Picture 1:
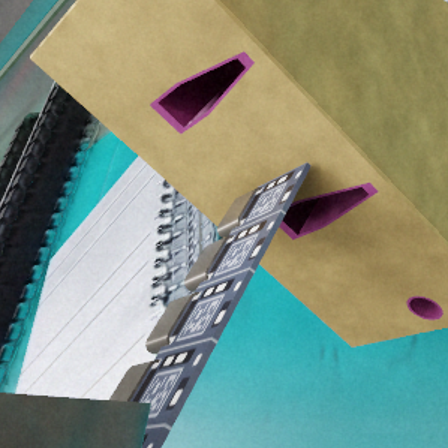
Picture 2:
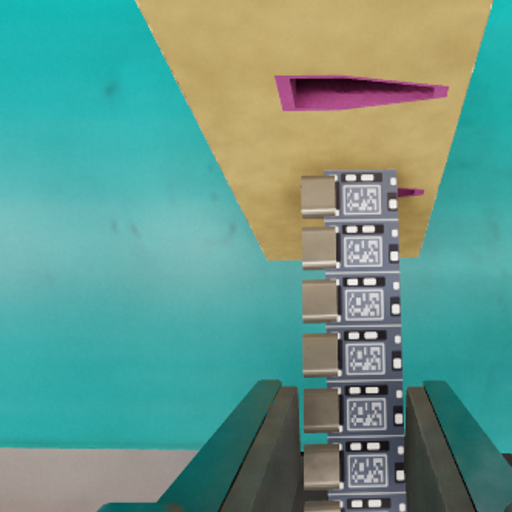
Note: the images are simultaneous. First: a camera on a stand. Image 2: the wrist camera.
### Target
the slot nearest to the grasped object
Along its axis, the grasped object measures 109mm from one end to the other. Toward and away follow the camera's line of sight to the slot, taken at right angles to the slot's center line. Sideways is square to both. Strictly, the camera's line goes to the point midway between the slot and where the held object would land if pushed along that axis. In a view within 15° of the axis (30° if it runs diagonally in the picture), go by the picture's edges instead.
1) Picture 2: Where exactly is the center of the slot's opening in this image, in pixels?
(363, 193)
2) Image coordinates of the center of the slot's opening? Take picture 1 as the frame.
(323, 208)
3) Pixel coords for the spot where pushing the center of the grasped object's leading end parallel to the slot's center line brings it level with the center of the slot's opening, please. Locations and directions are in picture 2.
(349, 168)
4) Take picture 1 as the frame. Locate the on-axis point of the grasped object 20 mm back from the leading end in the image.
(223, 273)
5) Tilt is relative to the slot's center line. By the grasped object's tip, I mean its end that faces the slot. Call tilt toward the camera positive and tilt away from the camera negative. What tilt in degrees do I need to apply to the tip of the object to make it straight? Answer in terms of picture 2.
-4°
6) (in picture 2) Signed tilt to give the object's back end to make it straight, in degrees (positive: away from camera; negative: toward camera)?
-4°
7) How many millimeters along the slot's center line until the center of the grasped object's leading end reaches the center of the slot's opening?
1 mm
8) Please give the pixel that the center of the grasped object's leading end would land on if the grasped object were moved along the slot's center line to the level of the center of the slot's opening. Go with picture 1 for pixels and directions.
(278, 177)
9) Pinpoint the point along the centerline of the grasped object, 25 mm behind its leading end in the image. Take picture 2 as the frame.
(353, 289)
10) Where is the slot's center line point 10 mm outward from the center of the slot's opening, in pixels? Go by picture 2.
(364, 234)
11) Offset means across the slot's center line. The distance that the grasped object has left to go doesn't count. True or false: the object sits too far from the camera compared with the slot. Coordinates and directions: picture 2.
False
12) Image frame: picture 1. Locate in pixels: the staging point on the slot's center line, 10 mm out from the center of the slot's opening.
(299, 250)
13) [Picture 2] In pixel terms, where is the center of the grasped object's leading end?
(349, 170)
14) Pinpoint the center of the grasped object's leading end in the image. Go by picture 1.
(276, 180)
